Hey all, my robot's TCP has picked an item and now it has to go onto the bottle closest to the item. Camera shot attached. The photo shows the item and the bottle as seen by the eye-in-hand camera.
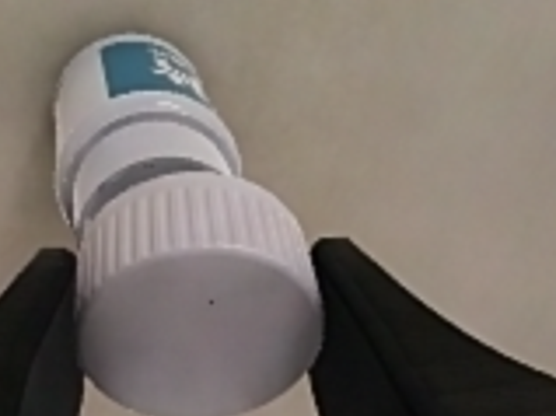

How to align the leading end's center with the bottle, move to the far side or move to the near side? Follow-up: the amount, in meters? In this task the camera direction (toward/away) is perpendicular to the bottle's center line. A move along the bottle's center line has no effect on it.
far side, 0.0025 m

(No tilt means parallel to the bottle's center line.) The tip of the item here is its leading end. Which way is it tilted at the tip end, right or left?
right

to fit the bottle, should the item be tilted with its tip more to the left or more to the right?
left

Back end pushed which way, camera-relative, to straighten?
Toward the camera.

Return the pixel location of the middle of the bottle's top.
[164, 236]

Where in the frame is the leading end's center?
[192, 265]

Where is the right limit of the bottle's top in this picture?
[249, 211]

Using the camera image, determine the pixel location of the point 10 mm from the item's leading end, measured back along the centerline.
[196, 308]

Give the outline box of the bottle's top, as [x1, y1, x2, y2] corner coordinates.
[76, 156, 250, 308]

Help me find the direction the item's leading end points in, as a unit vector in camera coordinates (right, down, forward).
[-0.05, -0.41, 0.91]

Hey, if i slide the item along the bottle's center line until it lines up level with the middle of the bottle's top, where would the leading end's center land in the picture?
[177, 220]
